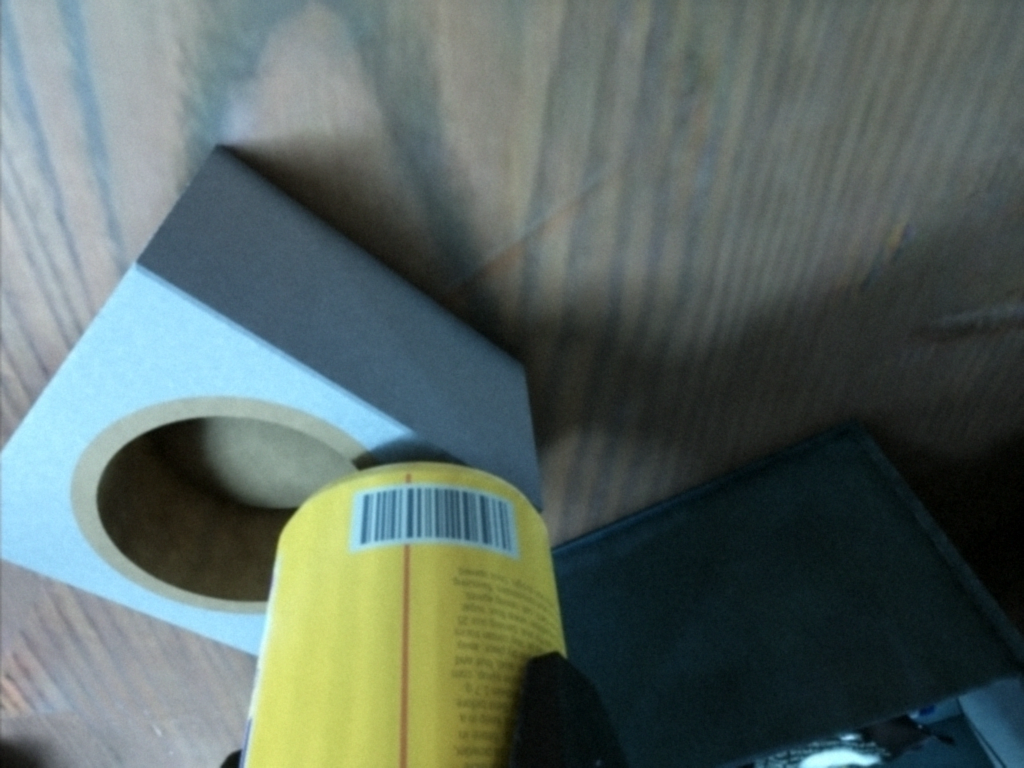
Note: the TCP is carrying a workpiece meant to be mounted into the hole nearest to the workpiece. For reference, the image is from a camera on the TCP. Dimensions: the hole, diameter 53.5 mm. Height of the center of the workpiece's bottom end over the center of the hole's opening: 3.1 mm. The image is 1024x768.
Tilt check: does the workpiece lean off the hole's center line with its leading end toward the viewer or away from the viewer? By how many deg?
toward, 7.6°
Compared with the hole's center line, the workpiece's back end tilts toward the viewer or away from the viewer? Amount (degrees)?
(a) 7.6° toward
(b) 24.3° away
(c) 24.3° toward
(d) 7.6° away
d
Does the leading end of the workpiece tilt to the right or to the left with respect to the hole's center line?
left
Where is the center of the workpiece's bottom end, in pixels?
(415, 531)
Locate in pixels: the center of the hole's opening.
(241, 519)
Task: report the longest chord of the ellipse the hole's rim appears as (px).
283 px
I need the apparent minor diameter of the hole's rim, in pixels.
183 px
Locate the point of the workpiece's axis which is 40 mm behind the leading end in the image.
(414, 747)
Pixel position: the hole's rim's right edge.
(379, 535)
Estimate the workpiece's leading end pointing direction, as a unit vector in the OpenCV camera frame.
[-0.08, -0.72, 0.69]
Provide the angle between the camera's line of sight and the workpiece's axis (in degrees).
57.1°
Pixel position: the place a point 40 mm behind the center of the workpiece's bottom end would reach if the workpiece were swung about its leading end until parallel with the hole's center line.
(407, 732)
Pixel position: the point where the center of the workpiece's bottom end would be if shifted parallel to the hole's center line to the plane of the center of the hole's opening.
(416, 519)
